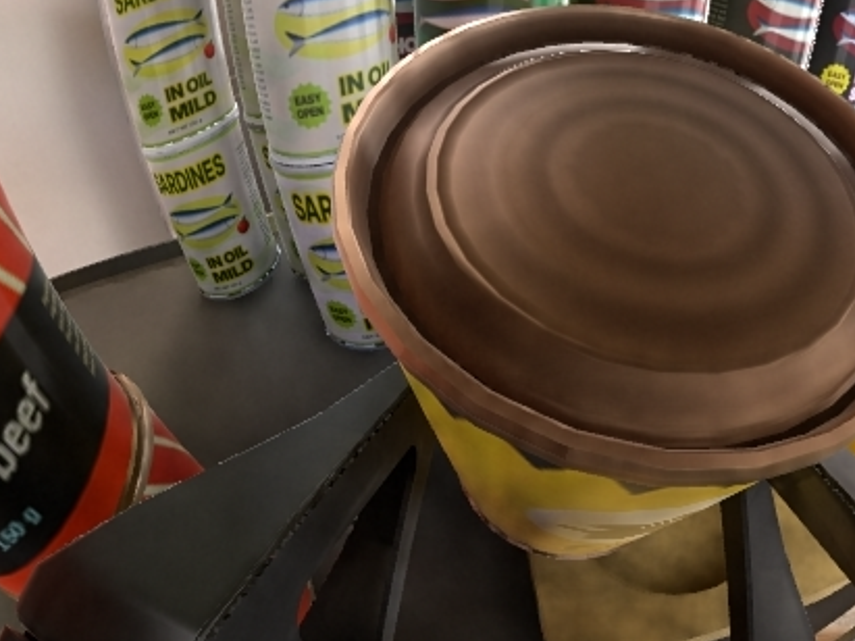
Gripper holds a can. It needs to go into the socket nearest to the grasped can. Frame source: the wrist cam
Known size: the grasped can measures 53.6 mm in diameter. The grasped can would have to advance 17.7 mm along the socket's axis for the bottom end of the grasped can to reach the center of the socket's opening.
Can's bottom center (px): (570, 445)
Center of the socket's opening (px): (672, 495)
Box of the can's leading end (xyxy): [456, 344, 682, 559]
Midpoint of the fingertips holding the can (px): (585, 385)
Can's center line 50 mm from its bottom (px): (603, 347)
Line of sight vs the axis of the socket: 28 degrees
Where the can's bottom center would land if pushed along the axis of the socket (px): (568, 478)
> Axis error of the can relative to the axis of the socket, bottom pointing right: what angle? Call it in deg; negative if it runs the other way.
-7
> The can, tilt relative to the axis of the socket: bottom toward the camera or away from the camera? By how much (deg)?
Away, 13 degrees
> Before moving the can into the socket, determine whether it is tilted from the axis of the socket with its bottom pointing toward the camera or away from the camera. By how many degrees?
Away, 13 degrees
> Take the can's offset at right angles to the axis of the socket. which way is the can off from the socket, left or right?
left
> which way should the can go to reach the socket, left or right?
right
